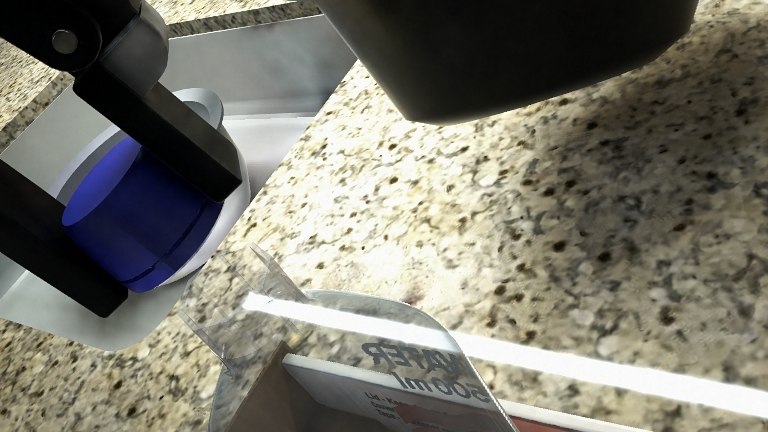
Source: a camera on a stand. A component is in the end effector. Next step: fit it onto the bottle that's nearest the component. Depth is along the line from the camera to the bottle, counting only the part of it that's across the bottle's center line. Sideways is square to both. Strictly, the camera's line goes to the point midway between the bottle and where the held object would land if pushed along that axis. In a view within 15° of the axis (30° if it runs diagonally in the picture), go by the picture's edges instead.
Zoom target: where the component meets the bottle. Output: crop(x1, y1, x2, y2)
crop(50, 140, 310, 400)
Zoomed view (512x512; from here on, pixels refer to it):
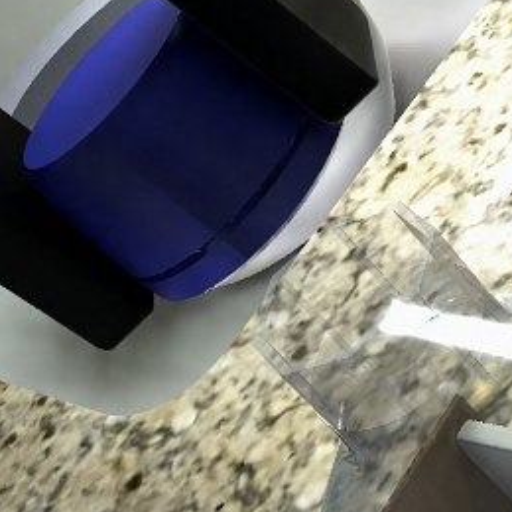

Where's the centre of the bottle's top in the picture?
[341, 283]

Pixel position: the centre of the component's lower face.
[255, 189]

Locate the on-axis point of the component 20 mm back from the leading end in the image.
[115, 82]

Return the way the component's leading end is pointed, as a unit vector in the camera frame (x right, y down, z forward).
[0.63, 0.59, 0.51]

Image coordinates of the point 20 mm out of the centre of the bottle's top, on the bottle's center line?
[237, 171]

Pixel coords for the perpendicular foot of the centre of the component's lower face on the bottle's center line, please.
[269, 206]

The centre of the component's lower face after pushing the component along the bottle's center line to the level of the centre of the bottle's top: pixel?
[326, 266]

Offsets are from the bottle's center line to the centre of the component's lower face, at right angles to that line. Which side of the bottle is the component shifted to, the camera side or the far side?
The far side, 5.1 mm.

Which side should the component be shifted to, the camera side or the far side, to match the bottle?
The camera side, 5.1 mm.

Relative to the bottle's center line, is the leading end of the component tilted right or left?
right

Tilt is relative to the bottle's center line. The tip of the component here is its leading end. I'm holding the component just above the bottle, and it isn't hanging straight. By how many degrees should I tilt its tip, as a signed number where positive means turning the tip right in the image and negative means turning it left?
-9°

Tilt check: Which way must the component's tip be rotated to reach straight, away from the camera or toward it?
The tip must be rotated 8° away from the camera.

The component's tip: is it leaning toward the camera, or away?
toward

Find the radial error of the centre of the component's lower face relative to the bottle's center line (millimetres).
5.1 mm
